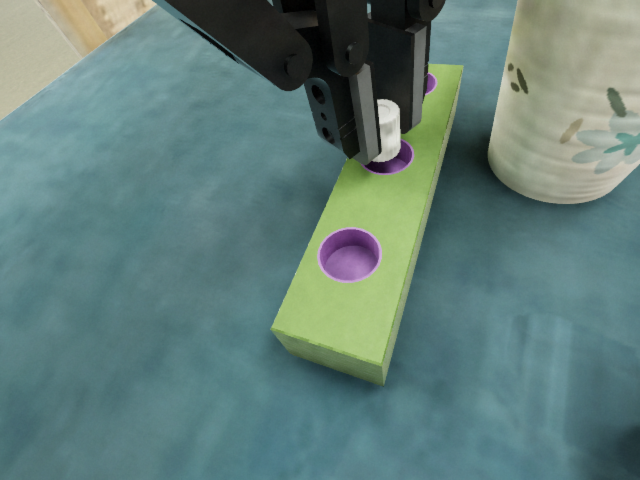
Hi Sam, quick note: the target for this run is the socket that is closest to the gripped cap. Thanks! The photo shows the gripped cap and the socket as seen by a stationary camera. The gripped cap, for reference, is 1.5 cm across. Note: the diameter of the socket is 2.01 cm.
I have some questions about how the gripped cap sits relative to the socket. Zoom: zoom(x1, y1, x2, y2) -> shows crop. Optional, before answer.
zoom(320, 90, 430, 200)
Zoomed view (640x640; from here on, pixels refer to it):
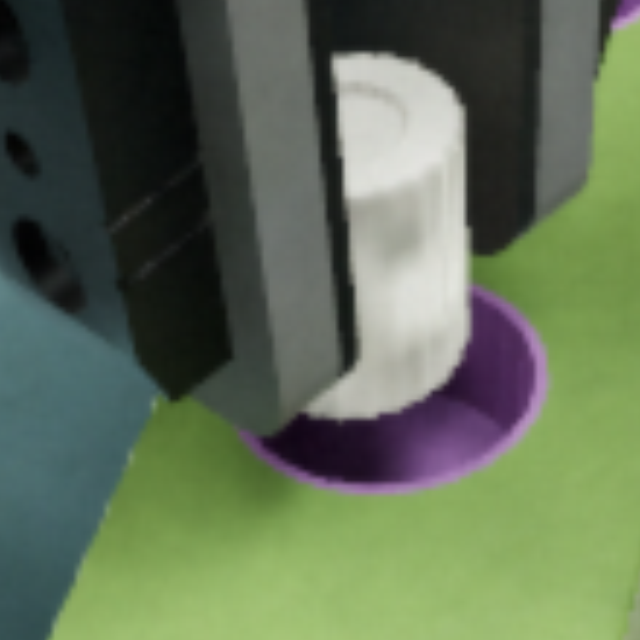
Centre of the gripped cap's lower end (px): [354, 342]
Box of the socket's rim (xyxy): [237, 278, 535, 485]
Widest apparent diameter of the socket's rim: 299 px
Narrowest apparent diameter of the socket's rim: 206 px
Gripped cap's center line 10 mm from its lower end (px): [350, 225]
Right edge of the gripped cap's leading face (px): [468, 333]
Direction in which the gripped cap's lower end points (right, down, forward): [0.17, 0.53, 0.83]
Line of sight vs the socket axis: 46.7°
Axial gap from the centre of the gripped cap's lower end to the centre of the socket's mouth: 0.26 cm
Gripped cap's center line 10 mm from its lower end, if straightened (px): [351, 223]
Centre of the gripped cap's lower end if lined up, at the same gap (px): [384, 349]
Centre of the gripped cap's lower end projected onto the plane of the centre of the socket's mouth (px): [355, 370]

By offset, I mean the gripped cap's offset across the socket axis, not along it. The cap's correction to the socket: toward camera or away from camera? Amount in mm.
Toward camera, 0.9 mm.
